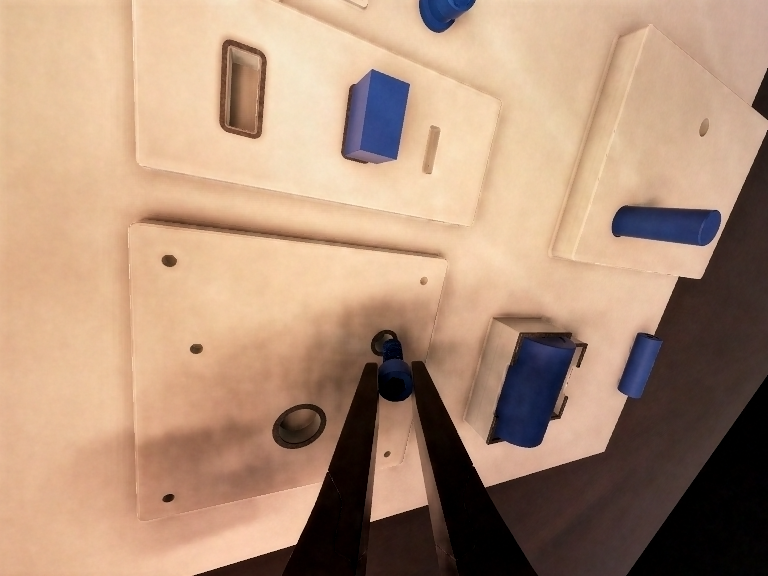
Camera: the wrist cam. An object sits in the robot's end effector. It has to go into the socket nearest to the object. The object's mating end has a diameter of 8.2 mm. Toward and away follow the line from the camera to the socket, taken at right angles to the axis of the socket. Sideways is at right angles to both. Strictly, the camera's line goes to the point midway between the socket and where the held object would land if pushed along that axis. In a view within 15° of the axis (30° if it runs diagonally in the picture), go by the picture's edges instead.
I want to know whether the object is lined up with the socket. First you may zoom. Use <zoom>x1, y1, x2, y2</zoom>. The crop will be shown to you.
<zoom>340, 290, 460, 410</zoom>
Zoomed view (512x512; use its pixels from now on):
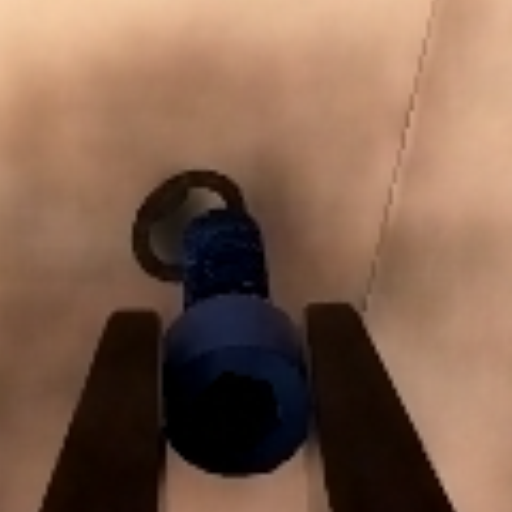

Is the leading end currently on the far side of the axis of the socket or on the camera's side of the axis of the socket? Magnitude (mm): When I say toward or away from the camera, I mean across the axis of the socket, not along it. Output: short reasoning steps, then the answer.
Leading end at [222, 242], socket at [190, 227]
Gap along the axis ≈ 2.1 mm
Pushed straight in, it lands at [214, 233]
Its miss has a component of 20.8 px away from the camera
Scale that way ≈ 7.92 px/mm
Offset = 20.8 / 7.92 = 2.6 mm
So: far side, 2.6 mm

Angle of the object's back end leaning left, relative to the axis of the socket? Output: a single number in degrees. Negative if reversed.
17

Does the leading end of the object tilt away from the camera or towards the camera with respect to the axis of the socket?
away

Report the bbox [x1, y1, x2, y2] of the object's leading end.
[182, 206, 262, 278]

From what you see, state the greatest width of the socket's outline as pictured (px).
88 px

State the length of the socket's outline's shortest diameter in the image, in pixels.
70 px

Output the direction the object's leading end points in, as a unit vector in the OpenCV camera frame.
[-0.02, -0.31, 0.95]

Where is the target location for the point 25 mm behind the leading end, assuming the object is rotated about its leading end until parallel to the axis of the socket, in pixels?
[346, 380]
